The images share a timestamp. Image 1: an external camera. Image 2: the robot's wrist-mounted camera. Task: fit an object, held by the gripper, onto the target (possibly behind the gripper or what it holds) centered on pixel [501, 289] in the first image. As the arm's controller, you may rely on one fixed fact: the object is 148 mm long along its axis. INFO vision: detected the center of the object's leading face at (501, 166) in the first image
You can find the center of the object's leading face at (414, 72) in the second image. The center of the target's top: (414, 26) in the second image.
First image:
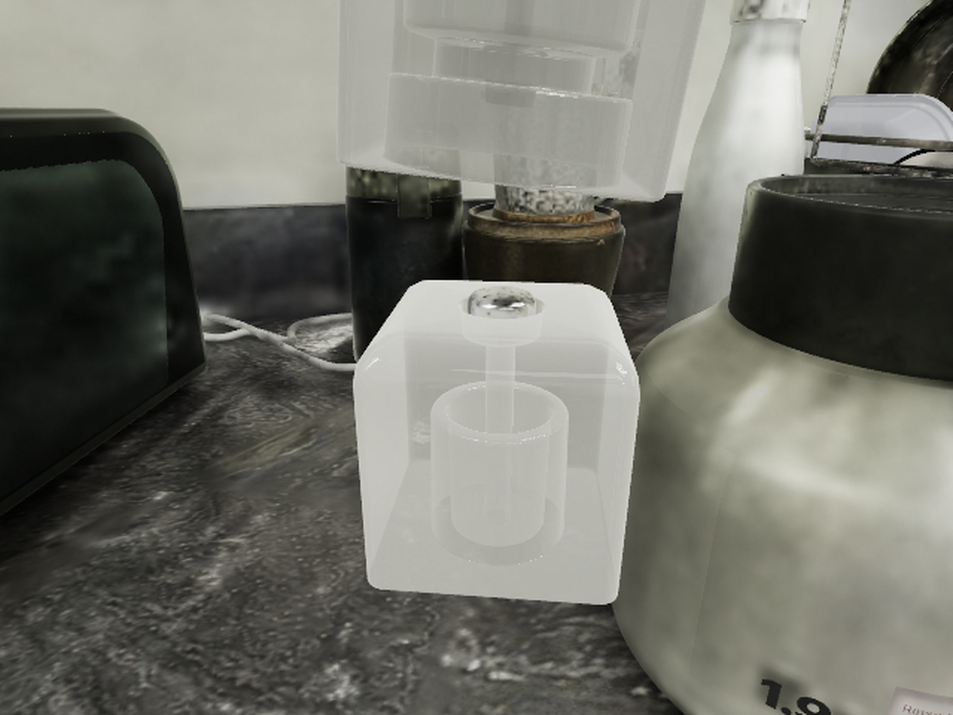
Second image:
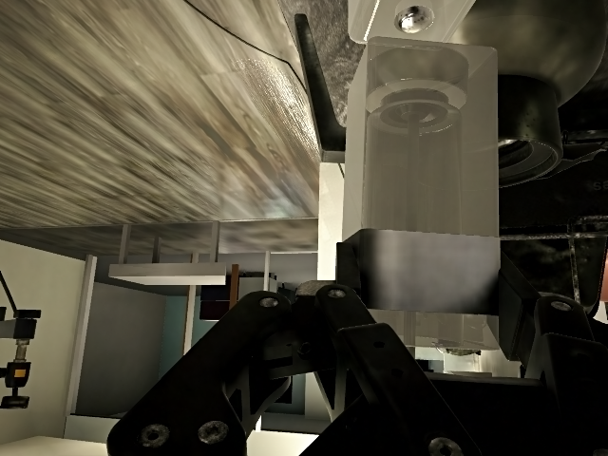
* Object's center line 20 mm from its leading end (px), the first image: (516, 37)
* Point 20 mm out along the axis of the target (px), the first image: (504, 179)
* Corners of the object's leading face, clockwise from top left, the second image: (369, 33), (500, 46), (448, 102), (346, 93)
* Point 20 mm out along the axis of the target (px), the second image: (415, 68)
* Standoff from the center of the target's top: 22.2 mm
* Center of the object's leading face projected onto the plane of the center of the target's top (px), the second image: (412, 25)
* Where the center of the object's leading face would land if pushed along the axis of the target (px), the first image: (499, 290)

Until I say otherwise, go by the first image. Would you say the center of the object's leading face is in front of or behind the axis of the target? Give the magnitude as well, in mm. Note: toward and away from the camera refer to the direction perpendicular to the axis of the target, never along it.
In front, 0.7 mm

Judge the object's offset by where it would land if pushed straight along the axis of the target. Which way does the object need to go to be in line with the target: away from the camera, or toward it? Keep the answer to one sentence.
It needs to go away from the camera.

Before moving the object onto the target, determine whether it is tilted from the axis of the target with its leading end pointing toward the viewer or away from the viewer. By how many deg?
Away, 1 degree

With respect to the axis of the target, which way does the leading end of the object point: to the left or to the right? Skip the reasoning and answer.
Left
